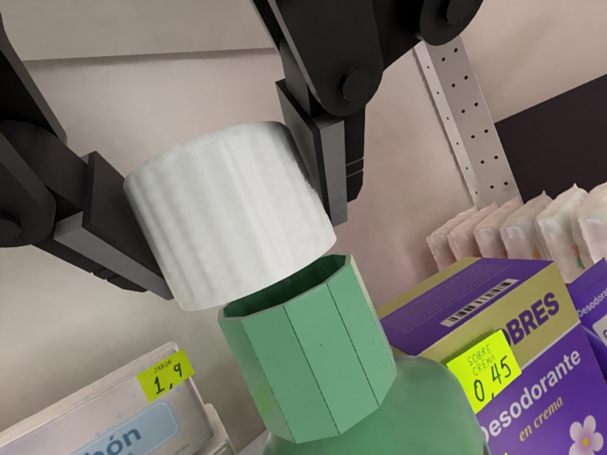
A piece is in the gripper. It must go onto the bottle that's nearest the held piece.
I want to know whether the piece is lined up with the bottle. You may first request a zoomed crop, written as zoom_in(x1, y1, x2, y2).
zoom_in(110, 50, 430, 370)
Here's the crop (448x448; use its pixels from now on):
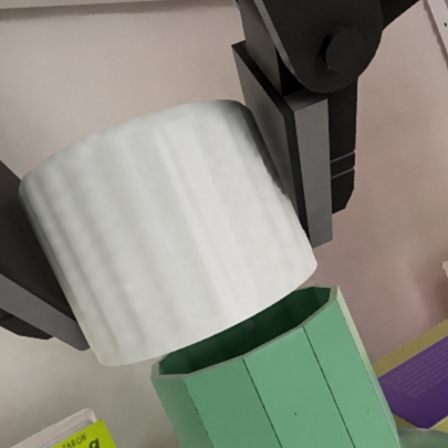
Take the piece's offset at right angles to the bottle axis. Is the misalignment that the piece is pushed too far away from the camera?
Yes
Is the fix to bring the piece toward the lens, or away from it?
Toward the lens, 3.5 mm.
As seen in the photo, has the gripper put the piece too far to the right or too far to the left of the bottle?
It has put it too far to the left.
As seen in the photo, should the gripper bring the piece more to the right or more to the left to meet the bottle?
It should bring it more to the right.
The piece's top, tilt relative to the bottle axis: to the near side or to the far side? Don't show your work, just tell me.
near side
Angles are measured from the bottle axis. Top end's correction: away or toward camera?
away
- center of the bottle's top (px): (245, 325)
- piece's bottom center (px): (212, 305)
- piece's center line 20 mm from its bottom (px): (168, 208)
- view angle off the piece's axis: 78.3°
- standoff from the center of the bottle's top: 0.55 cm
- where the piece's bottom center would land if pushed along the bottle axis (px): (223, 331)
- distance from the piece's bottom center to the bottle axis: 0.55 cm
